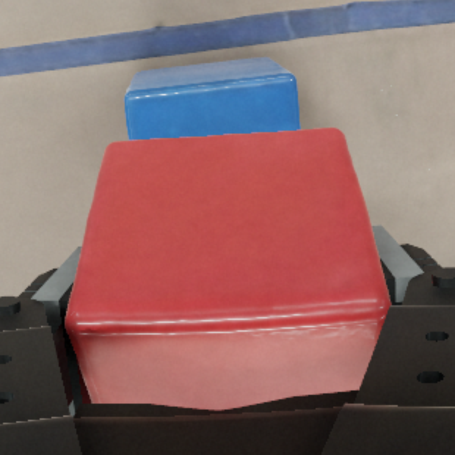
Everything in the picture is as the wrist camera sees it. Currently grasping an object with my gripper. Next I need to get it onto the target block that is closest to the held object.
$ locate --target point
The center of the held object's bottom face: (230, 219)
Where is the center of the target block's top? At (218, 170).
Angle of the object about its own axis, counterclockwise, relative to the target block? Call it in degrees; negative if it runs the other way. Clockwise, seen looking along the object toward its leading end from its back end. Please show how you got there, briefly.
Across its leading end, its midline runs from (122, 224) to (338, 212)
Matched to the target block, that would run from (123, 226) to (338, 210)
So it's rolled about 1° clockwise
Answer: -1
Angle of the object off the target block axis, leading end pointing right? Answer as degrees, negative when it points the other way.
8
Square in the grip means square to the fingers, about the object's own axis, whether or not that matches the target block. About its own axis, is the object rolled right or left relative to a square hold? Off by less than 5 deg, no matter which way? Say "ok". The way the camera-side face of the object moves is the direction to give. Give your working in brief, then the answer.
Across its leading end, its midline runs from (122, 224) to (338, 212)
Square in the fingers, that would run from (122, 225) to (338, 211)
So it's rolled about 1° right
Answer: ok
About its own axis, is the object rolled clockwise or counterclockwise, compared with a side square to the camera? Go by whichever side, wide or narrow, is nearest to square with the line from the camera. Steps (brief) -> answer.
Across its leading end, its midline runs from (122, 224) to (338, 212)
Square to the camera, that would run from (122, 221) to (338, 215)
So it's rolled about 2° counterclockwise
Answer: counterclockwise
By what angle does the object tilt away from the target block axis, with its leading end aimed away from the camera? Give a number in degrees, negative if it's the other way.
-20
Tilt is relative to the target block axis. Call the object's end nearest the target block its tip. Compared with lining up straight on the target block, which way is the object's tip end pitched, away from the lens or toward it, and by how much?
Toward the lens, 20°
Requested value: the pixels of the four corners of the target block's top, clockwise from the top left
(122, 95), (296, 75), (308, 239), (144, 259)
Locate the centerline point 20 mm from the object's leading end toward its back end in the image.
(231, 285)
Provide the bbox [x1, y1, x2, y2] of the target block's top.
[122, 75, 308, 259]
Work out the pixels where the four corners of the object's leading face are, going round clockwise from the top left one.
(105, 137), (342, 121), (333, 285), (137, 295)
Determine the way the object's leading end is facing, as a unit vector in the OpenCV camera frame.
[0.05, -0.49, 0.87]
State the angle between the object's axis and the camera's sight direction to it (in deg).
42
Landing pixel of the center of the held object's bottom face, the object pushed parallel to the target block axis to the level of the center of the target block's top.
(218, 170)
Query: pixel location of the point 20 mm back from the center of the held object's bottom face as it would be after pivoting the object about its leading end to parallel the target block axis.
(238, 254)
